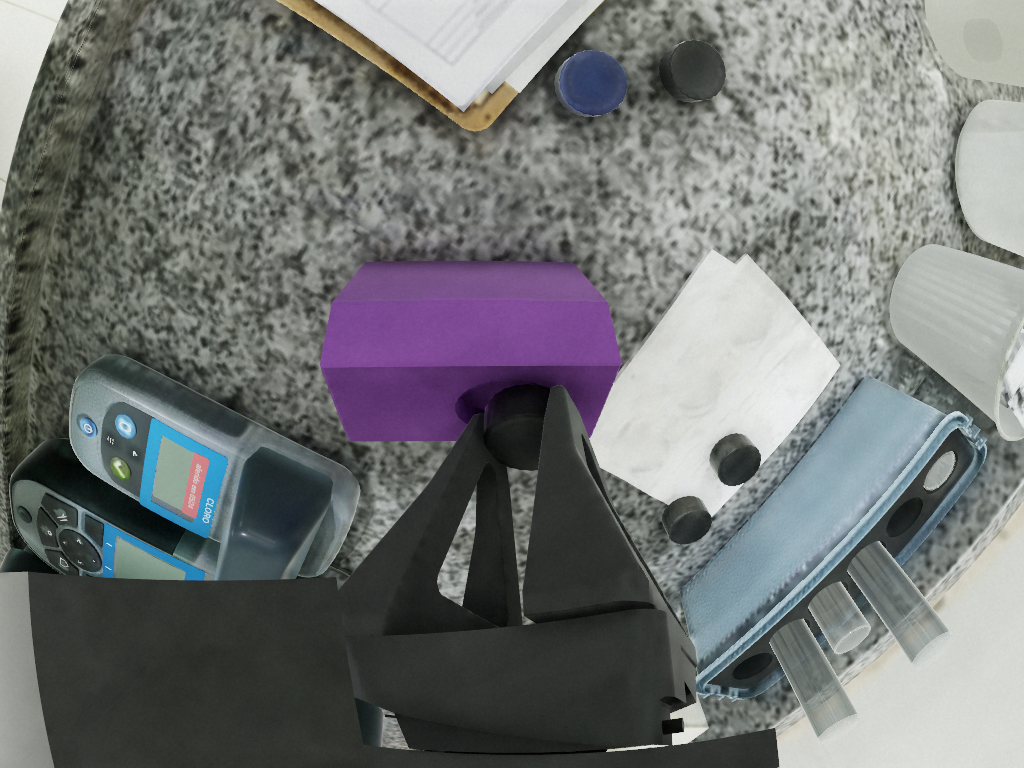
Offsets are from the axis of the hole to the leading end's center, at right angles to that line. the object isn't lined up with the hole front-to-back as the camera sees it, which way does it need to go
back, away from the camera
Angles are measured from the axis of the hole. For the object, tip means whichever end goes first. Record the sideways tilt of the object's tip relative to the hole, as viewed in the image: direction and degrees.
Right, 5°
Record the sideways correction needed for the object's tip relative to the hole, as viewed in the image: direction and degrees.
Left, 5°
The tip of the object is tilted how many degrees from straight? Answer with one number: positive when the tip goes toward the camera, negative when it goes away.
-12°
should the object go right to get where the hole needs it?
no
